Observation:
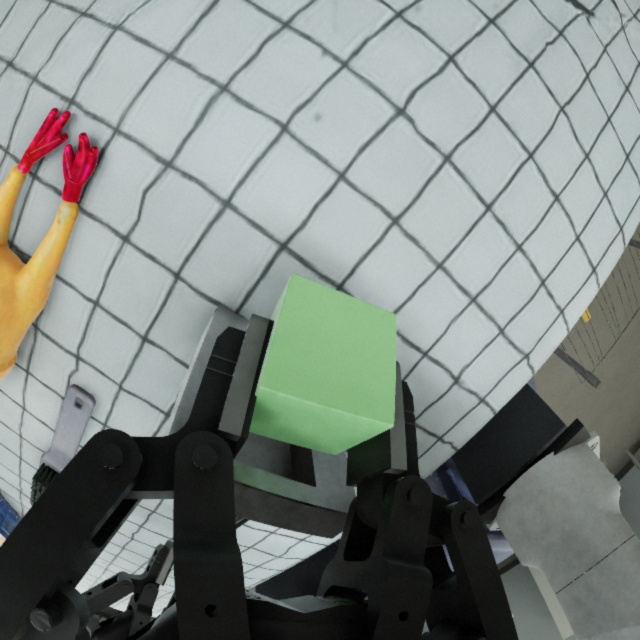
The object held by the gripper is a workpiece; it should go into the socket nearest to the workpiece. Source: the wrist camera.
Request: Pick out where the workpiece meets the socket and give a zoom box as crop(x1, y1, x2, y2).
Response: crop(110, 270, 420, 580)
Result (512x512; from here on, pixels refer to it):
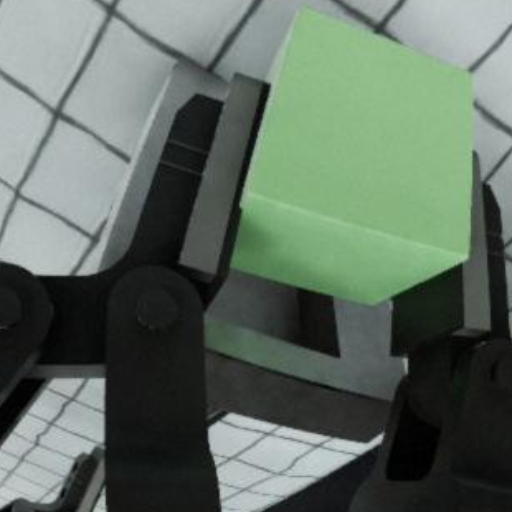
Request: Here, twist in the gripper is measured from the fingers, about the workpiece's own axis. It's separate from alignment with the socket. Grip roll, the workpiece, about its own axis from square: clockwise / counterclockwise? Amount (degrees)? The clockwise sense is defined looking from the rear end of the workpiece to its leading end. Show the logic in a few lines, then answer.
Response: Across its leading end, its midline runs from [230, 178] to [383, 226]
Square in the fingers, that would run from [229, 180] to [383, 224]
So it's rolled about 2° clockwise
Final answer: 2° clockwise
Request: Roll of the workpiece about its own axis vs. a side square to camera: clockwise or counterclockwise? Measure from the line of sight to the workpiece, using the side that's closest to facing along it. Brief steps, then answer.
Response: Across its leading end, its midline runs from [230, 178] to [383, 226]
Square to the camera, that would run from [248, 148] to [370, 257]
So it's rolled about 27° counterclockwise
Final answer: counterclockwise
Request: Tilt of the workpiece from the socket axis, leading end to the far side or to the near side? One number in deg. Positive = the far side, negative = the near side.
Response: 32
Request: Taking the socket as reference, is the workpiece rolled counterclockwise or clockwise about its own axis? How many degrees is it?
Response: 1° clockwise
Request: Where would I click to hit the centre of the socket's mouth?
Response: [262, 264]
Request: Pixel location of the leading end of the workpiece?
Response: [309, 203]
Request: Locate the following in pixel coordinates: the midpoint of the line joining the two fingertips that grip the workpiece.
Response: [339, 164]
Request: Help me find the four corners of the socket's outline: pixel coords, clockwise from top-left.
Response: [196, 177], [325, 237], [341, 359], [173, 300]
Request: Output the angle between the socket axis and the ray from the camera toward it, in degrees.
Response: 52
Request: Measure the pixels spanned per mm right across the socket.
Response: 4.4
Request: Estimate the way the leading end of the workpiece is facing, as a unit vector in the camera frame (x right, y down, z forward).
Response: [-0.37, 0.54, 0.76]
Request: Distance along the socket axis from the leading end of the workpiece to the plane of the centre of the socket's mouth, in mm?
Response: 20.5 mm
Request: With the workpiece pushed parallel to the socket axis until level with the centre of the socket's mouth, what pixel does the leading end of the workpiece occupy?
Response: [261, 263]
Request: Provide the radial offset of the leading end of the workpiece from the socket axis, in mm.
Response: 0.3
